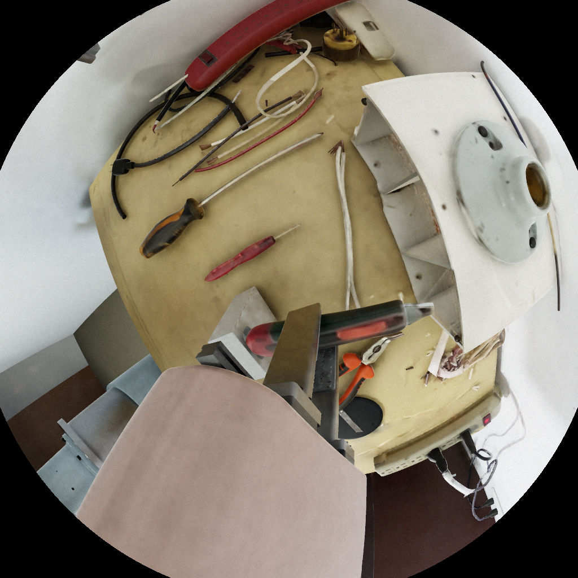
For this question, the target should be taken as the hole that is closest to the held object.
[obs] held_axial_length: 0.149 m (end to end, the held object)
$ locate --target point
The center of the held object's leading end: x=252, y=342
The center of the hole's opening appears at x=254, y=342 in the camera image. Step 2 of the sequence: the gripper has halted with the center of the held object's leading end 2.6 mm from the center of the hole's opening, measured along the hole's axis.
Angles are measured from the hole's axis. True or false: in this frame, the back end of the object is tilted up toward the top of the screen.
False

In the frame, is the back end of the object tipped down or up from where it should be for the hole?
down

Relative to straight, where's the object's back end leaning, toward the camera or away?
It's leaning toward the camera.

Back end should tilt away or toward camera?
away

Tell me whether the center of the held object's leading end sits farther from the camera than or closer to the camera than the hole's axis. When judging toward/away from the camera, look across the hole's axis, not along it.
Closer

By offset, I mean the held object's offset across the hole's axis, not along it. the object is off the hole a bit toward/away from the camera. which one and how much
toward, 7.8 mm

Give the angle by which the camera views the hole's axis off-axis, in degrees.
61

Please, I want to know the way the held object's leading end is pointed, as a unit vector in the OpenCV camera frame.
[-0.86, 0.25, 0.45]

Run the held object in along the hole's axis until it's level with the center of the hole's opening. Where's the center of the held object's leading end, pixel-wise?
x=250, y=343
